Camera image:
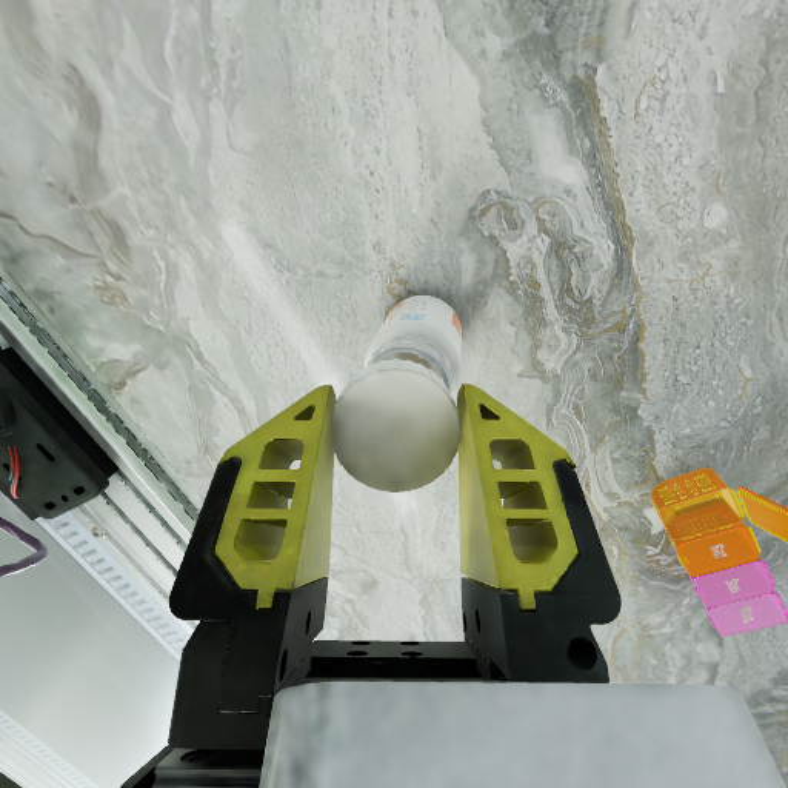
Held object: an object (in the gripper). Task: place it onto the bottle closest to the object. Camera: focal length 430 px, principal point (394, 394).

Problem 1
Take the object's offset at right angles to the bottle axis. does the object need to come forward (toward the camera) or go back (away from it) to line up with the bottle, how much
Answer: back, 1.9 mm

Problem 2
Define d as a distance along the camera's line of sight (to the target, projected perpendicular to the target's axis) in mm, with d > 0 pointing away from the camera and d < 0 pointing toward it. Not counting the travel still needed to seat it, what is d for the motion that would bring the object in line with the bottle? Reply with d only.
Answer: 1.9

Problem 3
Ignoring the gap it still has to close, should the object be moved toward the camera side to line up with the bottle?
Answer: No

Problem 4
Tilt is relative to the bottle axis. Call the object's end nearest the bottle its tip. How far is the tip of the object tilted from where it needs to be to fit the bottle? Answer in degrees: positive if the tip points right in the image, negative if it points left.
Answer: -5°

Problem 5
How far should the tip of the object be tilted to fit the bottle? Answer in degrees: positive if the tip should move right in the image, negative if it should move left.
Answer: +5°

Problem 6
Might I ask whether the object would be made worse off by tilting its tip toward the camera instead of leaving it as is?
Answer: No

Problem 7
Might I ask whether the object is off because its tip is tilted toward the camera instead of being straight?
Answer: No
